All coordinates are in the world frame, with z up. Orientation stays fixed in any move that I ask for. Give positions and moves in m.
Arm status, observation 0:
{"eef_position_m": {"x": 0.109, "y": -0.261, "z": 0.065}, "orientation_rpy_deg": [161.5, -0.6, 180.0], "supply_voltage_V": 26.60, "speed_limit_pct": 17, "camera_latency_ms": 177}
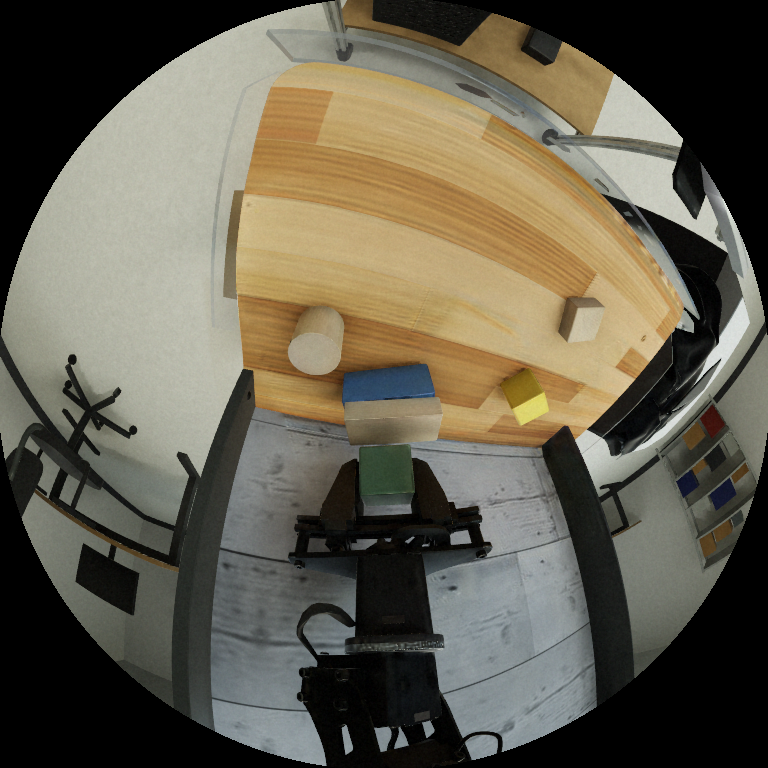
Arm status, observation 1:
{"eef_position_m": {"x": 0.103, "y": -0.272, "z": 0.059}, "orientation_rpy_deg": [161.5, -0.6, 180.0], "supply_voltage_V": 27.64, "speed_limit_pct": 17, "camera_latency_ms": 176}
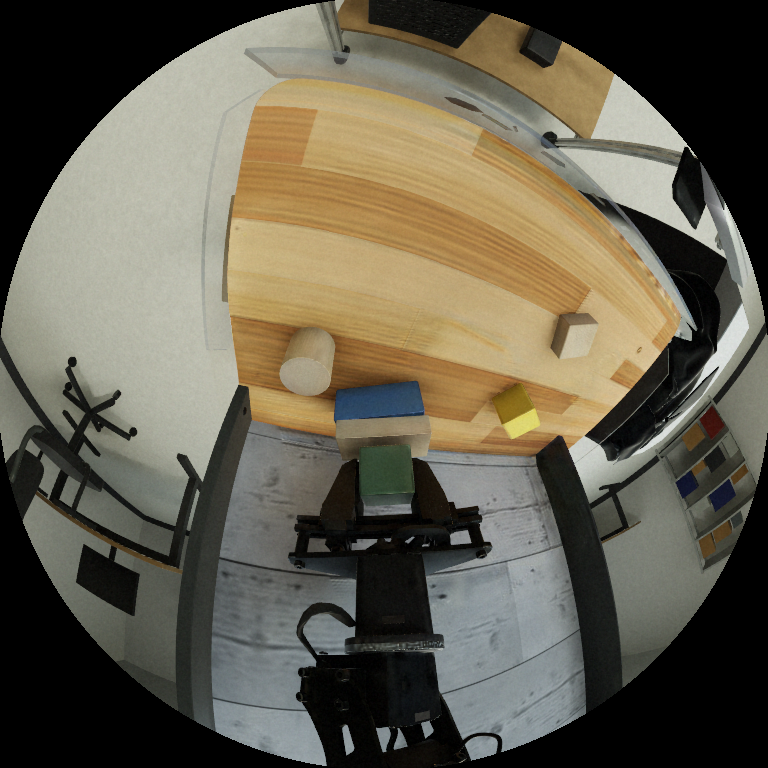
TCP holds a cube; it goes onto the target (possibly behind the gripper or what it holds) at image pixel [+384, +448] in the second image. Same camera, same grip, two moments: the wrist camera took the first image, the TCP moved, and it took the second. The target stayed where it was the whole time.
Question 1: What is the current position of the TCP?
{"x": 0.103, "y": -0.272, "z": 0.059}

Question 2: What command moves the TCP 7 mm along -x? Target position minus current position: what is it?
{"x": -0.007, "y": 0.000, "z": 0.000}
